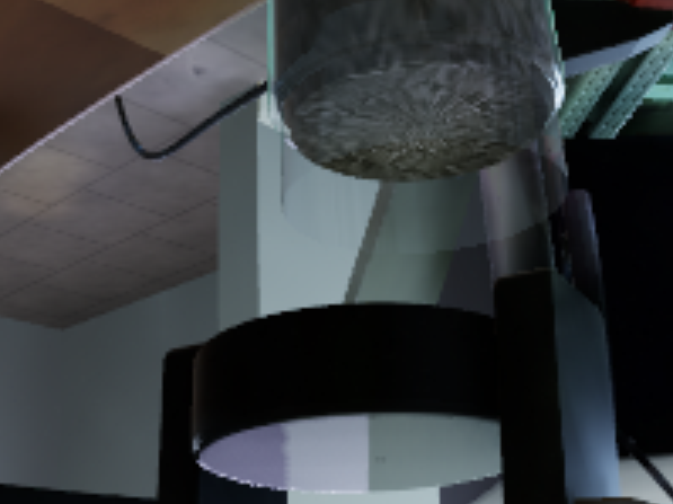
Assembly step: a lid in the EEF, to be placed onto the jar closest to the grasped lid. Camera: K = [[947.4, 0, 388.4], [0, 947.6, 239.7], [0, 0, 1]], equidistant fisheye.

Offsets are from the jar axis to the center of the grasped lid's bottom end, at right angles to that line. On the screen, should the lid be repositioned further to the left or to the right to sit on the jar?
It should be repositioned further to the right.

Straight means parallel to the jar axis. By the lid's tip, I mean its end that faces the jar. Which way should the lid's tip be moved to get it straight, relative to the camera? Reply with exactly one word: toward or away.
toward

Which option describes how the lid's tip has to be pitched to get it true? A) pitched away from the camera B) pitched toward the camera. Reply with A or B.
B

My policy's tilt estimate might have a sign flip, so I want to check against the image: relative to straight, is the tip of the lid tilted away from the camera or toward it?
The tip is tilted away from the camera.
